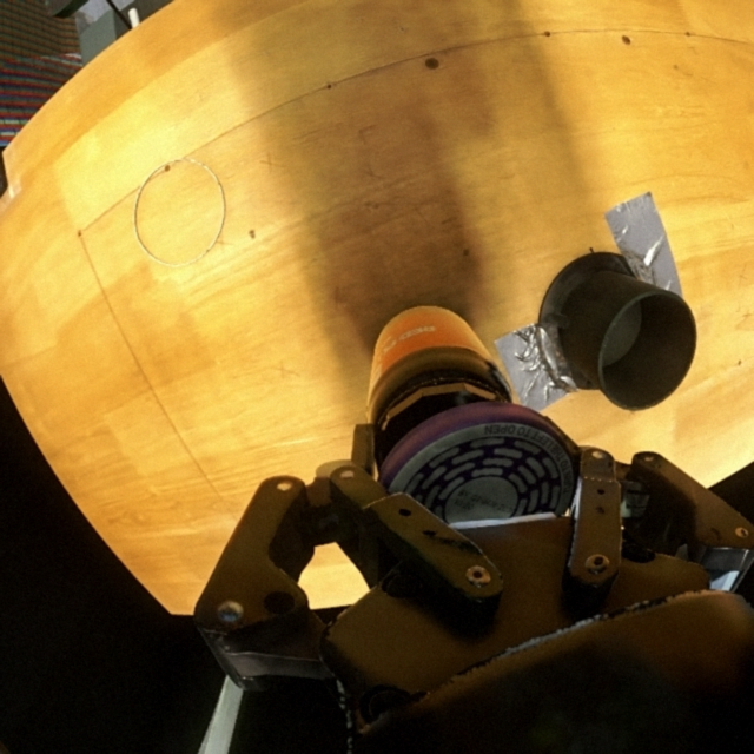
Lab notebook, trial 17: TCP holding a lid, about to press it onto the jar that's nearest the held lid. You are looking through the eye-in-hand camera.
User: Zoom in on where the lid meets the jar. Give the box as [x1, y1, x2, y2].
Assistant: [270, 270, 610, 610]
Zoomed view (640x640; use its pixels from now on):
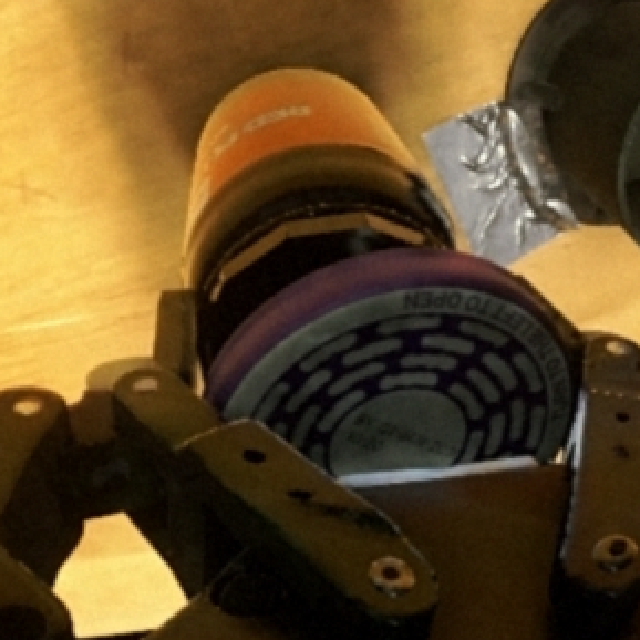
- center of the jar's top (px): (340, 356)
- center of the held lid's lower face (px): (388, 417)
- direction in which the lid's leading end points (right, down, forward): [-0.01, -0.37, 0.93]
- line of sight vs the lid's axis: 42°
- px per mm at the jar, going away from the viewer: 3.9
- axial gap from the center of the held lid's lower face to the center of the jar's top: 26.9 mm
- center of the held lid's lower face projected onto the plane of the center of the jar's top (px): (365, 335)
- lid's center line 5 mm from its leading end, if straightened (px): (393, 436)
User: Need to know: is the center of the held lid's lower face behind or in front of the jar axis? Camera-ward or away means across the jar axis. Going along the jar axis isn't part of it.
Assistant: in front
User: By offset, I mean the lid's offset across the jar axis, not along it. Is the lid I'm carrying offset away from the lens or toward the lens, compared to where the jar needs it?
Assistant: It's offset toward the lens.
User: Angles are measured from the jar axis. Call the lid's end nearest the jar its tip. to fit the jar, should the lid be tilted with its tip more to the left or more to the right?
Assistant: right
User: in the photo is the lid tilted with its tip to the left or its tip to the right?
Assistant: left
